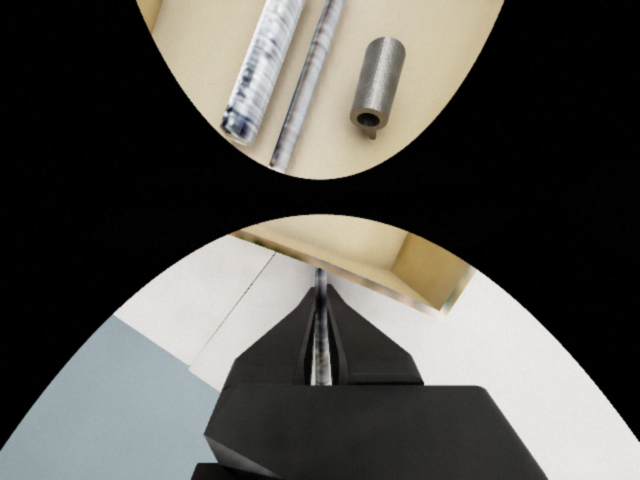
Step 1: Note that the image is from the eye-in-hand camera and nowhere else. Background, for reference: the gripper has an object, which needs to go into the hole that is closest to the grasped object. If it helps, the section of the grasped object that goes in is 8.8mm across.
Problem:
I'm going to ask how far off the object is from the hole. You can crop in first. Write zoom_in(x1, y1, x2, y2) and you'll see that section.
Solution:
zoom_in(190, 80, 470, 360)
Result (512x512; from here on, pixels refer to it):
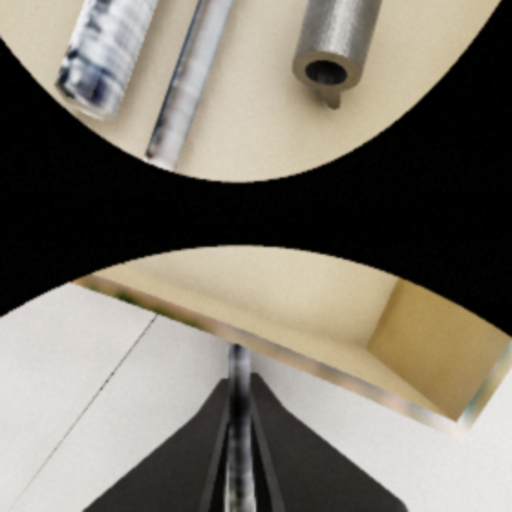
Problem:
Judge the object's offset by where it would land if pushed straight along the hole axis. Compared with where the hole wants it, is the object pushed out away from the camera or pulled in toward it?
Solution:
Pushed out
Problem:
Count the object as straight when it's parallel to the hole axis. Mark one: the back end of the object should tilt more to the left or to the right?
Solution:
left
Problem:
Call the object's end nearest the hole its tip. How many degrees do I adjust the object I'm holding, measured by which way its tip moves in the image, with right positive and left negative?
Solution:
15°
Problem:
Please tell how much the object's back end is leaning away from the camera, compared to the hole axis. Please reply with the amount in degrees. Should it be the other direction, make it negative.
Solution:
-3
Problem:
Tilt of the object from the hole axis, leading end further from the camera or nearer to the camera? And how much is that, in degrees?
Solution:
3° further
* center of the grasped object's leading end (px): (238,343)
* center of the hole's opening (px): (325,73)
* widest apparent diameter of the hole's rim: 43 px
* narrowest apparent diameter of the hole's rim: 24 px
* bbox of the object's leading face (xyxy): [228, 341, 248, 344]
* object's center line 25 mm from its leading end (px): (239,409)
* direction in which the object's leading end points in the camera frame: [-0.02, -1.00, -0.02]
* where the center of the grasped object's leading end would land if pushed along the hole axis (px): (305,80)
